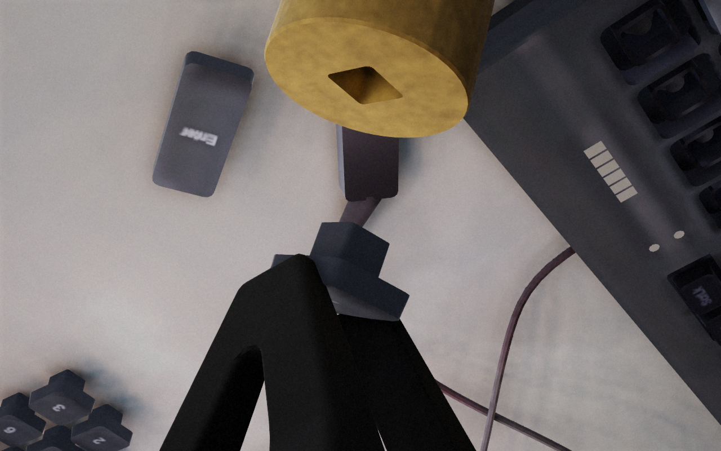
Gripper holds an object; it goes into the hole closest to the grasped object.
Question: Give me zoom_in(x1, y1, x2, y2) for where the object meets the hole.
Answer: zoom_in(160, 40, 540, 420)
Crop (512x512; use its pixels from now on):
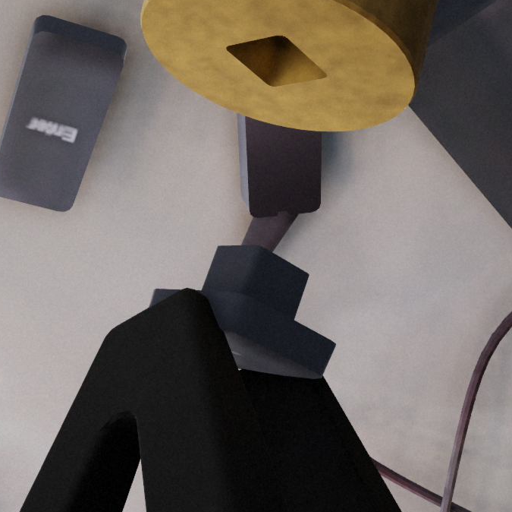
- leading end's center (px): (263, 260)
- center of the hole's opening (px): (276, 62)
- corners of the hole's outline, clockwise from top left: (223, 47), (282, 34), (330, 77), (270, 87)
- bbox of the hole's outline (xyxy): [223, 34, 330, 87]
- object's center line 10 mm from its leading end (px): (235, 339)
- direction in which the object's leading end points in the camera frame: [0.32, -0.91, 0.27]
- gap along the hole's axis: 24.0 mm
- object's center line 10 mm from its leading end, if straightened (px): (241, 340)
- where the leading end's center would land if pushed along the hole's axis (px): (311, 85)
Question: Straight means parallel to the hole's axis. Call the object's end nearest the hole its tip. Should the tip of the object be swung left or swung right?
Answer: It should be swung left.
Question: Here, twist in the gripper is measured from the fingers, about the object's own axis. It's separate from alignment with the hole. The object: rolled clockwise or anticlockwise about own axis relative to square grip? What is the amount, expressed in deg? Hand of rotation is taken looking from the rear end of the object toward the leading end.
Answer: 2.5° anticlockwise
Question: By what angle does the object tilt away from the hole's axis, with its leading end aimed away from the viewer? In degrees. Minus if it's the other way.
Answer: -3.7
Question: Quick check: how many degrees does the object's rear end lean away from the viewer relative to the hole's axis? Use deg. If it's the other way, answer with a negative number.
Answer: 3.7
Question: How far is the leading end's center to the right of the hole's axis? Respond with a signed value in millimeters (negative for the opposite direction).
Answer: 4.9
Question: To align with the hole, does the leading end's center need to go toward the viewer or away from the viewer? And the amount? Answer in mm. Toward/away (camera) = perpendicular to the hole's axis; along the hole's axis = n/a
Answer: 3.2 mm toward
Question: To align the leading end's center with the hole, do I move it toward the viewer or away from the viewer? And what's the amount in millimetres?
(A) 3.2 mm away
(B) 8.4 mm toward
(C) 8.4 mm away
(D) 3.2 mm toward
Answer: D
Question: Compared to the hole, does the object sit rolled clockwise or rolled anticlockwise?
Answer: anticlockwise
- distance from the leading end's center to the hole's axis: 5.9 mm
